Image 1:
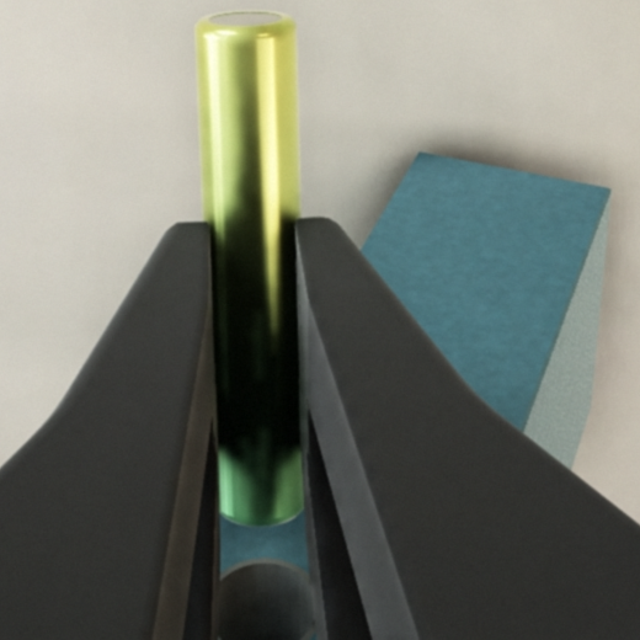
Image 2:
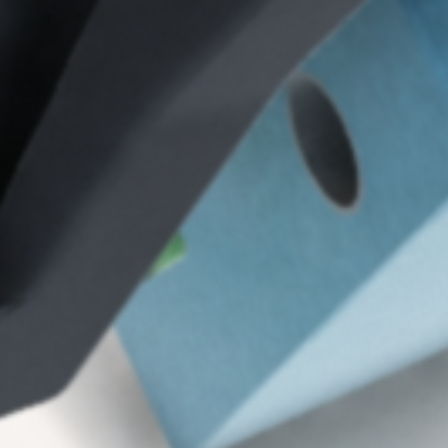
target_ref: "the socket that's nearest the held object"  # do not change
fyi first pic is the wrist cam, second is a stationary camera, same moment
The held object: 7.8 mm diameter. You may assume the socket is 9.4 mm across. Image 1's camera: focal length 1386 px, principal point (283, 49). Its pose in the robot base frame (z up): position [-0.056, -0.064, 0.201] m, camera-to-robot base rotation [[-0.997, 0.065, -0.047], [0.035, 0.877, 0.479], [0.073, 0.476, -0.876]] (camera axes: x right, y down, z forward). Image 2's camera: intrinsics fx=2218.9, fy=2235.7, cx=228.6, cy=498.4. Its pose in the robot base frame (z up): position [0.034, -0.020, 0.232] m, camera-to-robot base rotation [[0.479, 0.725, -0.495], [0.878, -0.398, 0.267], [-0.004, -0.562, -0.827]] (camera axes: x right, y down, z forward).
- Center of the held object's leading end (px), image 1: (261, 512)
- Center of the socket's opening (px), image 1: (262, 606)
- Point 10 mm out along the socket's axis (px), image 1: (257, 524)
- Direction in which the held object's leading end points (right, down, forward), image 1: [0.03, 0.98, 0.21]
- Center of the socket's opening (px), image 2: (323, 143)
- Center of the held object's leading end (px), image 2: (170, 197)
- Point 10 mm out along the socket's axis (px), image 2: (196, 196)
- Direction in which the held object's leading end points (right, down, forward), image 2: [0.85, -0.52, 0.01]
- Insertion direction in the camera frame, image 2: [0.88, -0.40, 0.27]
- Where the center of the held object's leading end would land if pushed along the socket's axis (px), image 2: (321, 135)
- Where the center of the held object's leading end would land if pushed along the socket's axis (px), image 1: (267, 610)

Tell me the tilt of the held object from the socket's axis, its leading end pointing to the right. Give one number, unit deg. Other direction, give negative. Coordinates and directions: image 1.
-1.4

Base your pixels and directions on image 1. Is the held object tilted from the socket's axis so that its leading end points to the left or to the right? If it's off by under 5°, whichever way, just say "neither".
neither

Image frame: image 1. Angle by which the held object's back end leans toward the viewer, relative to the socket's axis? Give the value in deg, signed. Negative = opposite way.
-16.4

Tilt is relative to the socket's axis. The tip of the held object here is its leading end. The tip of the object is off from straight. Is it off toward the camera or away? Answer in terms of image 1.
toward

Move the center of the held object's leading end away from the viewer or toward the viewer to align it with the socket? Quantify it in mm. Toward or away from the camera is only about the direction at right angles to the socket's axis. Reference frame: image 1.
Away, 0.4 mm

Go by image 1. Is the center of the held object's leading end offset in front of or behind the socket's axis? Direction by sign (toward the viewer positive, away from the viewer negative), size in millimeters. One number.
0.4

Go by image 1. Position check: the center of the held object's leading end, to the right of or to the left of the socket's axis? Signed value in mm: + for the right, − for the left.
0.4

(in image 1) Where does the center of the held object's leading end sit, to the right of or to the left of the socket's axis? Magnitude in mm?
Right, 0.4 mm
